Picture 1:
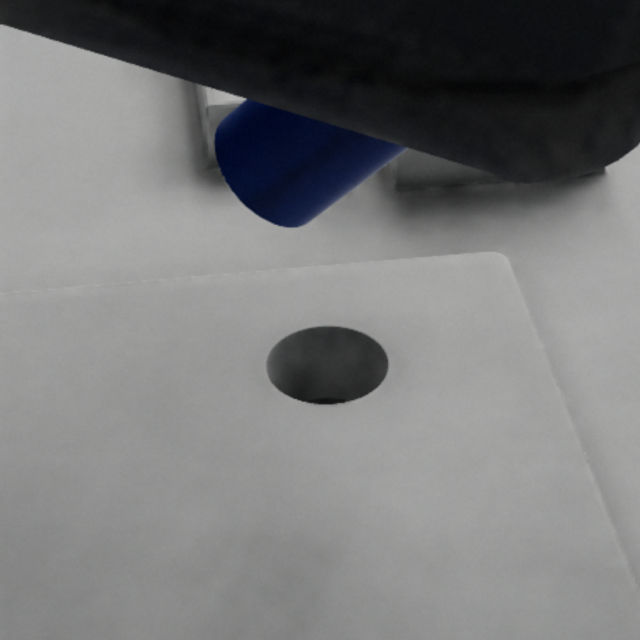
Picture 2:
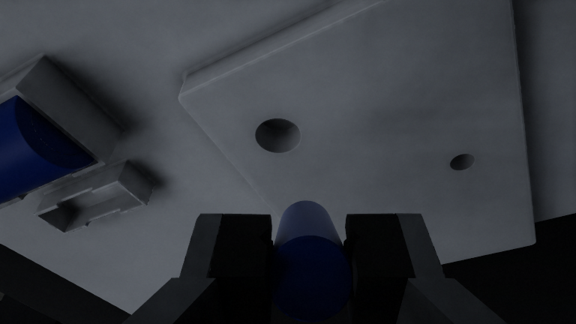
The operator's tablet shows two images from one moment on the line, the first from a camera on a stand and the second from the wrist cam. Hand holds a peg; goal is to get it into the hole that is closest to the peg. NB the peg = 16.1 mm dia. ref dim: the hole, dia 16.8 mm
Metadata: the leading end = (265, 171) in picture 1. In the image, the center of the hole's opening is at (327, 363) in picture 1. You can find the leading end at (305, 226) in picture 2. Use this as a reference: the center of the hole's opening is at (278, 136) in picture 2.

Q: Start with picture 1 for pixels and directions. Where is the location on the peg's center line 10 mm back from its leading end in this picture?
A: (319, 129)
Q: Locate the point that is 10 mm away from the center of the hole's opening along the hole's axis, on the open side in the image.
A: (327, 307)
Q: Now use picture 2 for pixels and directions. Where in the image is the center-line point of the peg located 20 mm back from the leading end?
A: (307, 241)
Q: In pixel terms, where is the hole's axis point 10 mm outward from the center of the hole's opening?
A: (277, 155)
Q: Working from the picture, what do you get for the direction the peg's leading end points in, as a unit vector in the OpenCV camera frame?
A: [0.03, -0.03, 1.00]
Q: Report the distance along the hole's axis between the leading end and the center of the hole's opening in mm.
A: 37.0 mm
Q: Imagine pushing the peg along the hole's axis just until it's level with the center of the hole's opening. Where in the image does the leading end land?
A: (304, 145)
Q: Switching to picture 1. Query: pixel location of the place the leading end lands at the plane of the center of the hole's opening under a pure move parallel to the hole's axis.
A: (273, 401)
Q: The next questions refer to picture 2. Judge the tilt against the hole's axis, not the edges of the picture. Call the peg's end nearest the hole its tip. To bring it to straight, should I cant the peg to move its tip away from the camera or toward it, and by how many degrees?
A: Tip toward the camera, 43°
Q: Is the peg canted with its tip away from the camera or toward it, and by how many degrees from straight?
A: Tip away from the camera, 43°
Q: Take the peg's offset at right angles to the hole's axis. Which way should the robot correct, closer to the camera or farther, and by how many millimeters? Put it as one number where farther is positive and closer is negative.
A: -4.2 mm
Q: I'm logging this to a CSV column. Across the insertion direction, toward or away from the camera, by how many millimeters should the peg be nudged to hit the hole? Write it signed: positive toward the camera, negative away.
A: 4.2
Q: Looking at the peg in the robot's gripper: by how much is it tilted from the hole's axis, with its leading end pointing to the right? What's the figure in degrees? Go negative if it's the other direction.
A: 1
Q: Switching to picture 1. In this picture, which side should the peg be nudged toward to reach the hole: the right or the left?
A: It should be nudged toward the right.
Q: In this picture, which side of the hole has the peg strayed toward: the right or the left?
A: It has strayed toward the left.
